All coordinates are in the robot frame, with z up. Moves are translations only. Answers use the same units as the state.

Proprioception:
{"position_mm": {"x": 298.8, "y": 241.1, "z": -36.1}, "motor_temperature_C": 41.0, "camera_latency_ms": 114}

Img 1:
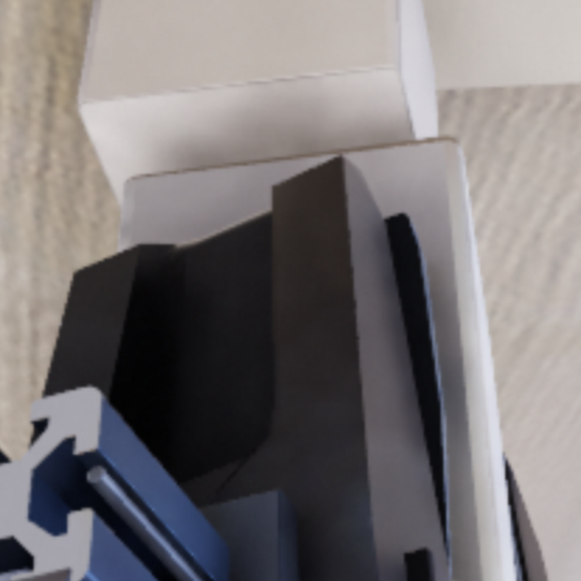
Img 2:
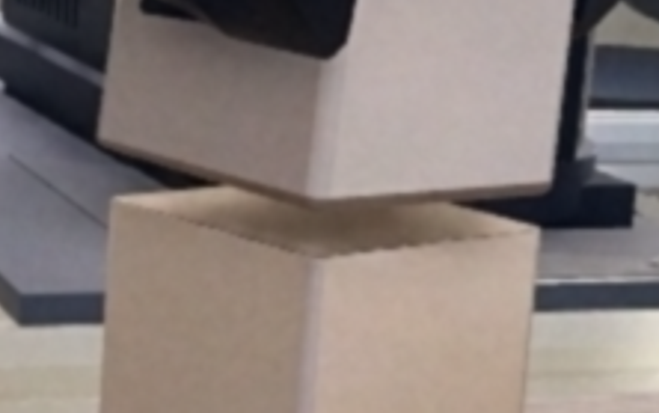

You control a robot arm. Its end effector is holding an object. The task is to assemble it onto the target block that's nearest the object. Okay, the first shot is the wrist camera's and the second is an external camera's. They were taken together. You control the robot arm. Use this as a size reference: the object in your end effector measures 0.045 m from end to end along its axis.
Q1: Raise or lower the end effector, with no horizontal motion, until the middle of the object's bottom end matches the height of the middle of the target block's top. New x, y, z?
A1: {"x": 298.8, "y": 241.1, "z": -40.9}

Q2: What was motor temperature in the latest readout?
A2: 41.0 C
